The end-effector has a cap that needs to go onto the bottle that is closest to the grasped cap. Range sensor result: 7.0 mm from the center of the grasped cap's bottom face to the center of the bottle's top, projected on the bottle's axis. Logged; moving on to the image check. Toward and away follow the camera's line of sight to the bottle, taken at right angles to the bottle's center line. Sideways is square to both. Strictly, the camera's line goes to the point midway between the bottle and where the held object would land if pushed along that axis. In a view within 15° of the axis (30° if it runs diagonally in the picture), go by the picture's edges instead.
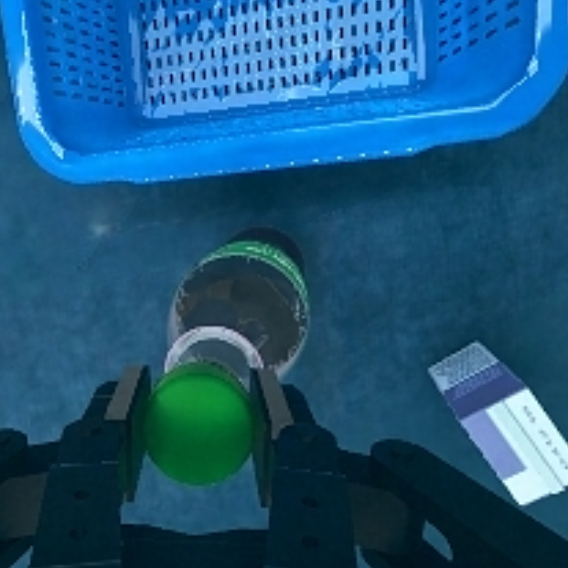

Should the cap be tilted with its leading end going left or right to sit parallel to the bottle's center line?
Right
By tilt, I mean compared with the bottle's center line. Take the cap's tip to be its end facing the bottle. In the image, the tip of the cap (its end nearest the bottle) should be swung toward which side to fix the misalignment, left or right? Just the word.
right
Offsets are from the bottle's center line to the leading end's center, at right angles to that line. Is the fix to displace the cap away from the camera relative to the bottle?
No
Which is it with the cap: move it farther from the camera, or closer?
Move it closer to the camera, 2.8 mm.
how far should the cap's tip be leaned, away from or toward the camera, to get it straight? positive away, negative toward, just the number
-13°
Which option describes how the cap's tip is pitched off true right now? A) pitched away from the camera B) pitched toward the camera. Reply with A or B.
A
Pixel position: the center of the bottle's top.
(204, 395)
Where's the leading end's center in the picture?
(199, 414)
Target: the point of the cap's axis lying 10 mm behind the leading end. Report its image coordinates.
(198, 424)
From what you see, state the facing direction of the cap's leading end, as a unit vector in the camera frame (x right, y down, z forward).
[0.04, -0.06, 1.00]
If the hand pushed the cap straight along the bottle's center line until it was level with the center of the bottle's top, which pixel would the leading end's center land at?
(203, 404)
